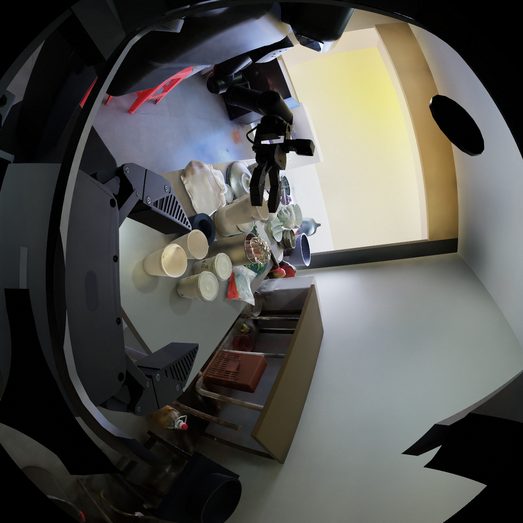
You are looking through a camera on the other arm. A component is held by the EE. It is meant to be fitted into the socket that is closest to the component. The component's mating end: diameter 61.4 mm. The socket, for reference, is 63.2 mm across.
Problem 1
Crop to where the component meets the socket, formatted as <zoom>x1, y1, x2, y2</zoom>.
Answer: <zoom>180, 160, 290, 270</zoom>
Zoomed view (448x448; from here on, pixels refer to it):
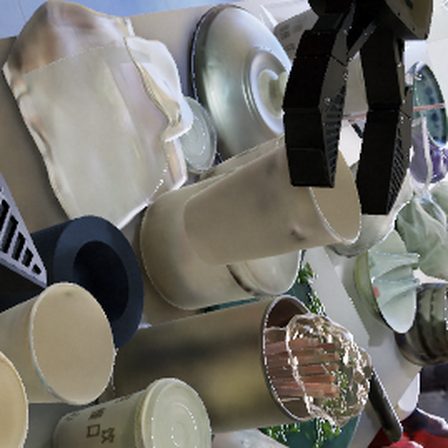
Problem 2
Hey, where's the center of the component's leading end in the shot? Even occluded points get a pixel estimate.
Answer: (205, 231)
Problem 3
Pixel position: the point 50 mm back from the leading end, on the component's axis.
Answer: (267, 208)
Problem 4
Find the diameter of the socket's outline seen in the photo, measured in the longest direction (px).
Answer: 85 px
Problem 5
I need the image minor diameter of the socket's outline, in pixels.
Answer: 54 px
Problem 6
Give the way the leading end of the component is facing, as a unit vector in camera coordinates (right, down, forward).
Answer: [-0.88, 0.21, 0.43]
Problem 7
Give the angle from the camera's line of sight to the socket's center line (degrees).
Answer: 50°
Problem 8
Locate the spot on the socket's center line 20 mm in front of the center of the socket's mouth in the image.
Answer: (121, 276)
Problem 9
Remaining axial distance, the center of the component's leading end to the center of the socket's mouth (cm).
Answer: 9.70 cm
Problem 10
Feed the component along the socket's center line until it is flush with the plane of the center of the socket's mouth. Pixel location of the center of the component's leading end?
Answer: (100, 259)
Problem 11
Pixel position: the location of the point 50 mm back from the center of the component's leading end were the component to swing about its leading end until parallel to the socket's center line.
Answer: (267, 215)
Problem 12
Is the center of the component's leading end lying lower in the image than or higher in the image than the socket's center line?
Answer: Higher
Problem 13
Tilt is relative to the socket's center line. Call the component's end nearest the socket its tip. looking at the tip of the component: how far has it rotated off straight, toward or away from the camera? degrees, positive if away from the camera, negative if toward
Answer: -3°
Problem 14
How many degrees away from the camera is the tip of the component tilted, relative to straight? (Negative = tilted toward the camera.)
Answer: -3°
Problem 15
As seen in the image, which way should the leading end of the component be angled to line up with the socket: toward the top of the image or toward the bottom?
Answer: top
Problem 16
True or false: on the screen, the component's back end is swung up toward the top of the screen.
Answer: True
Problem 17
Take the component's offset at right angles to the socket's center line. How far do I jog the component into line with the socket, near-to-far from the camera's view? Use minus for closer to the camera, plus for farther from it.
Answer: -5.4 mm
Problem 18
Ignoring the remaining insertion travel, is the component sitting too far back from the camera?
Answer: Yes.
